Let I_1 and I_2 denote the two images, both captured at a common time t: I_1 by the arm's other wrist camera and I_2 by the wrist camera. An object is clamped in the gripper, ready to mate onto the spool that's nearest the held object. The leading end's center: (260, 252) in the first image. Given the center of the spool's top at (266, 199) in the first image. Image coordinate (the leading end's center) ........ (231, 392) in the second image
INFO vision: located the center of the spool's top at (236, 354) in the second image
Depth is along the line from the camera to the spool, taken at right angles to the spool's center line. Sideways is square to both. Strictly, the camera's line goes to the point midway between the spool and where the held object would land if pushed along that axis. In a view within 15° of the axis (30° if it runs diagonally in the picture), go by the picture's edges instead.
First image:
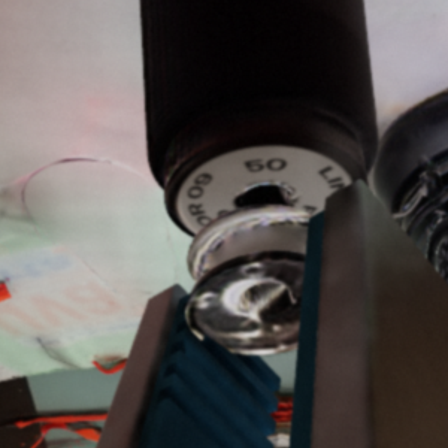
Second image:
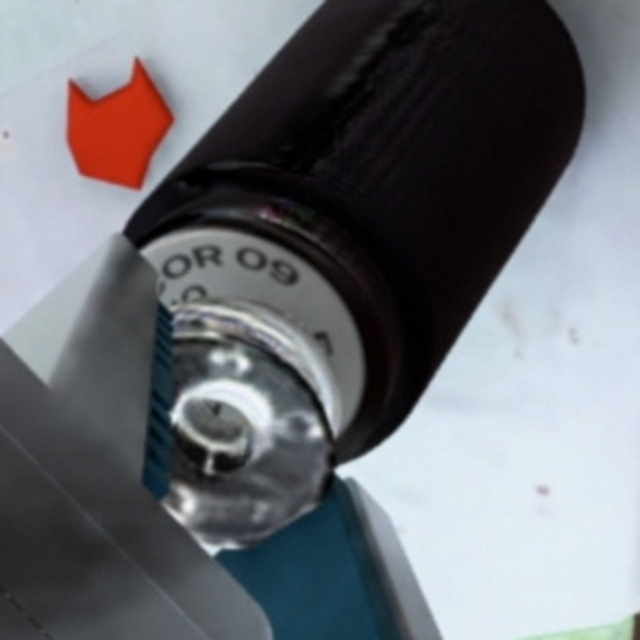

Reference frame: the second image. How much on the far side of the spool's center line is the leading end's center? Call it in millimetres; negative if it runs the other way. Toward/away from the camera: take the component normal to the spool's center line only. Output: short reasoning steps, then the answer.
The second image: leading end at (231, 392), spool at (236, 354)
The first image: leading end at (260, 252), spool at (266, 199)
Let g be the gap along the axis, d the offset away from the second image's camera, and s the offset to the right in the second image
s ≈ 1.9 mm
In the second image it looks 3.1 mm out along the axis: 0.52 g + 0.85 d - 0.01 s = 3.1
In the first image it looks 7.5 mm out along the axis: 0.83 g + 0.36 d - 0.43 s = 7.5
Solving: g = 11.5 mm, d = -3.3 mm
Answer: -3.3
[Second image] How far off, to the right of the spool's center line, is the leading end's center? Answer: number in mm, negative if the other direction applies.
1.9
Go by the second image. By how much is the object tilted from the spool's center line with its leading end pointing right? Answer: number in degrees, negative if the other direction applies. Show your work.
Leading end at (231, 392)
10 mm back along its center line: (210, 447)
If it were straight, that would be at (195, 441)
The difference has a component of 15.8 px right
At about 11.38 px/mm, that's 15.8 / 11.38 = 1.4 mm
Its tail end leans asin(1.4 / 10) = 8° that way, so its leading end points left
Answer: -8
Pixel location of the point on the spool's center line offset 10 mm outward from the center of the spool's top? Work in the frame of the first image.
(270, 256)
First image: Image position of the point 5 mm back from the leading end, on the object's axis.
(264, 281)
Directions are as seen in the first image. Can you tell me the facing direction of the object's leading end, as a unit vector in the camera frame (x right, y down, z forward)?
[-0.07, -0.65, 0.76]
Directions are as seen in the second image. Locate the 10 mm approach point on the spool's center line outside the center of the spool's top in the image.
(203, 396)
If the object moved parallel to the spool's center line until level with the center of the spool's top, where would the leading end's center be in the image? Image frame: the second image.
(267, 343)
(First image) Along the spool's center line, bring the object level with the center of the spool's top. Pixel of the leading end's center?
(256, 186)
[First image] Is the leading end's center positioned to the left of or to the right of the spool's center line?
left
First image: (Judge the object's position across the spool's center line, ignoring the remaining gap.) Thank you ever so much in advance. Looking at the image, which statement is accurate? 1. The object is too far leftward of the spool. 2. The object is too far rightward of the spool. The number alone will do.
1
